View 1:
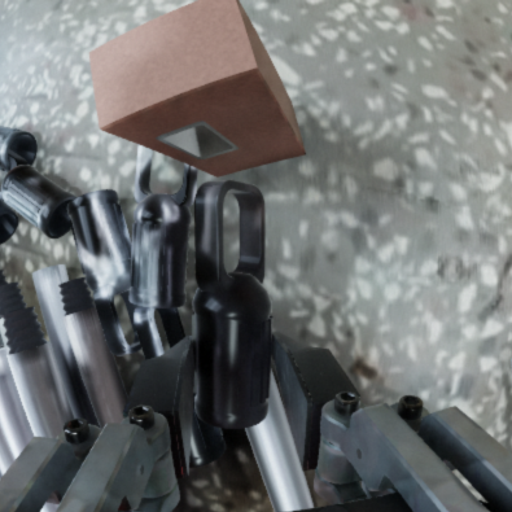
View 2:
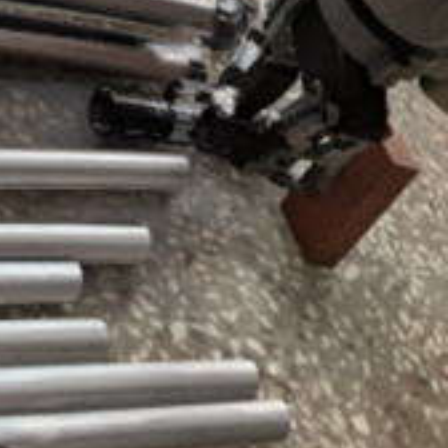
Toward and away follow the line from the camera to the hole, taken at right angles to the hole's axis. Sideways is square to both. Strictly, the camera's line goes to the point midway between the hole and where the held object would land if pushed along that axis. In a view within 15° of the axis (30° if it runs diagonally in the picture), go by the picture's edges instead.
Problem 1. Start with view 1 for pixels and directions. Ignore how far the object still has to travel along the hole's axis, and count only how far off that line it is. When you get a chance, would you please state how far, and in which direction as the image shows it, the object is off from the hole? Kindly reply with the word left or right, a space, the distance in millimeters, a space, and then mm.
right 7.1 mm
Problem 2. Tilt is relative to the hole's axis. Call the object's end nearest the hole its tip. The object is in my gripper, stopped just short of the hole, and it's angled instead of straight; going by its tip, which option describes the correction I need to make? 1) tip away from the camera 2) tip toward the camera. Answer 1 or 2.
1
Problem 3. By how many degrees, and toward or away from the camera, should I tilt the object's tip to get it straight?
5.3 degrees, away from the camera.
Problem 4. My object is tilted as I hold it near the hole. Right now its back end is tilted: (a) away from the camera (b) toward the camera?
a
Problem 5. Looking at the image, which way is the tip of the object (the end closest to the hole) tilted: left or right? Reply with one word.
right
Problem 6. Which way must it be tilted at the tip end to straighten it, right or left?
left
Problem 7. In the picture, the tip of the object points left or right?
right
